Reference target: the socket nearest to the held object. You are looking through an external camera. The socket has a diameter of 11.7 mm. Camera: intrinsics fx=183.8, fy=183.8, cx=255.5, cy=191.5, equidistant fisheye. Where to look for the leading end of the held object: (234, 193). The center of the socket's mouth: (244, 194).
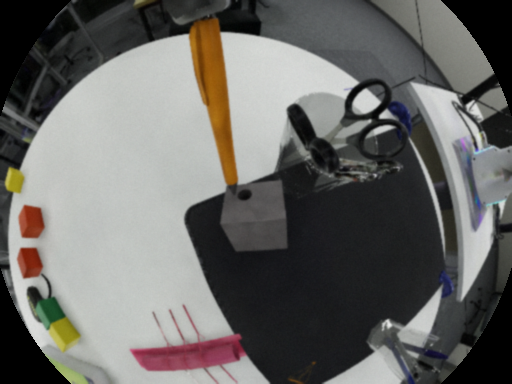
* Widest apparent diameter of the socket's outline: 15 px
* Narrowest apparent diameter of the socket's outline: 11 px
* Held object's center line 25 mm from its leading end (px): (230, 173)
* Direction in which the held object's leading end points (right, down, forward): [0.02, 0.58, 0.82]
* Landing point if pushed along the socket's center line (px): (234, 194)
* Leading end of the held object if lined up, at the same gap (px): (244, 194)
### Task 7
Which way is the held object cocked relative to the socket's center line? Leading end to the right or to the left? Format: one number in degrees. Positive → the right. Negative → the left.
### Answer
-5
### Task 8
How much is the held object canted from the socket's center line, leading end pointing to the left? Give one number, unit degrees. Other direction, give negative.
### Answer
5
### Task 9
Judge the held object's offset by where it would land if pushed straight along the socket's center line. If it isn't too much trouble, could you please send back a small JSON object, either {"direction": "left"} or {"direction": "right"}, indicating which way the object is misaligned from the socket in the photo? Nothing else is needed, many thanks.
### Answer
{"direction": "left"}
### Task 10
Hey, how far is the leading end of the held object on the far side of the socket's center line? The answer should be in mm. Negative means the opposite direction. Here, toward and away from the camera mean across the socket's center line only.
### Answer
4.2
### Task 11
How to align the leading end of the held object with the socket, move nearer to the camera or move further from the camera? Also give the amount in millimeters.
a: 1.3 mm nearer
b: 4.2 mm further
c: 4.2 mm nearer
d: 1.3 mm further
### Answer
c
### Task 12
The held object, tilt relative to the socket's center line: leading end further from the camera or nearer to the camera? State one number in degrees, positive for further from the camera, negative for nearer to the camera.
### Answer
10
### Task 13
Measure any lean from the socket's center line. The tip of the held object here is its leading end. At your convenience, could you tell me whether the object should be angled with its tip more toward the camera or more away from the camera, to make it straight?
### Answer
Toward
